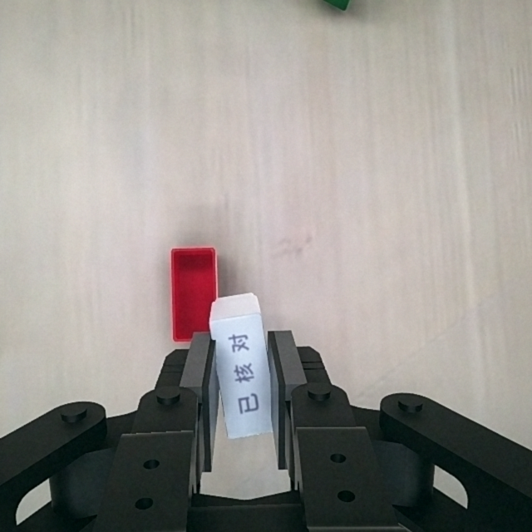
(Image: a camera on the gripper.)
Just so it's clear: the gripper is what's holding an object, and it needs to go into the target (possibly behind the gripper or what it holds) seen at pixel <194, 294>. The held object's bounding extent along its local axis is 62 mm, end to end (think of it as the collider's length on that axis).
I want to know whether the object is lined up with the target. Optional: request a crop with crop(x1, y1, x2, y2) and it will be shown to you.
crop(50, 220, 360, 530)
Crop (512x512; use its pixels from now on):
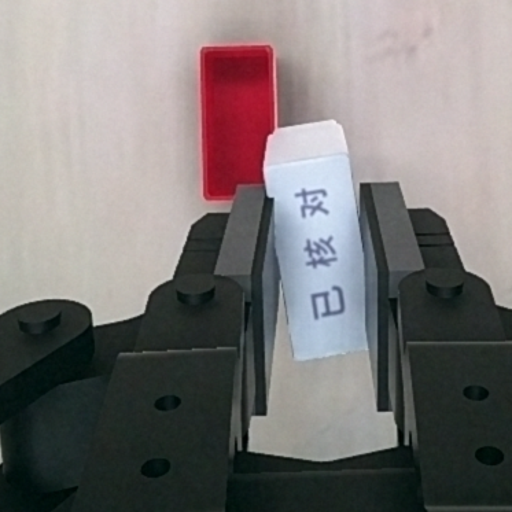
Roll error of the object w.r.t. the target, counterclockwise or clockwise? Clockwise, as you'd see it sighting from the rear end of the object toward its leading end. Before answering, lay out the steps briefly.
Across its leading end, its midline runs from [284, 201] to [347, 190]
Matched to the target, that would run from [284, 197] to [347, 194]
So it's rolled about 7° counterclockwise
Answer: Counterclockwise
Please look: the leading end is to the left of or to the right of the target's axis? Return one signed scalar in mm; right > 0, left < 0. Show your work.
Leading end at [315, 195], target at [238, 122]
Gap along the axis ≈ 3.9 mm
Pushed straight in, it lands at [315, 194]
Its miss has a component of 77.7 px right
Scale that way ≈ 4.17 px/mm
Offset = 77.7 / 4.17 = 18.6 mm
Answer: 18.6
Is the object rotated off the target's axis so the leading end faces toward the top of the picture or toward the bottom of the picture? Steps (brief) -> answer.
Leading end at [315, 195]
50 mm back along its center line: [319, 242]
If it were straight, that would be at [319, 218]
The difference has a component of 24.5 px toward the bottom of the picture
At about 5.59 px/mm, that's 24.5 / 5.59 = 4.4 mm
Its rear end leans asin(4.4 / 50) = 5° that way, so its leading end points toward the top of the picture
Answer: Up
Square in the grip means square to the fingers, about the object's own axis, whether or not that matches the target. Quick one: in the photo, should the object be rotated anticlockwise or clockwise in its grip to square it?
It should be rotated clockwise in its grip.
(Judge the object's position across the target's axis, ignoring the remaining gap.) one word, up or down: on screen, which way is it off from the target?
down
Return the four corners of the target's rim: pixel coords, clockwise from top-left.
[203, 50], [268, 48], [273, 194], [207, 197]
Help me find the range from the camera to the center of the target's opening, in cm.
21.6 cm
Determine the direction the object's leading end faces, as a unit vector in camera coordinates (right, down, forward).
[-0.06, -0.03, 1.00]
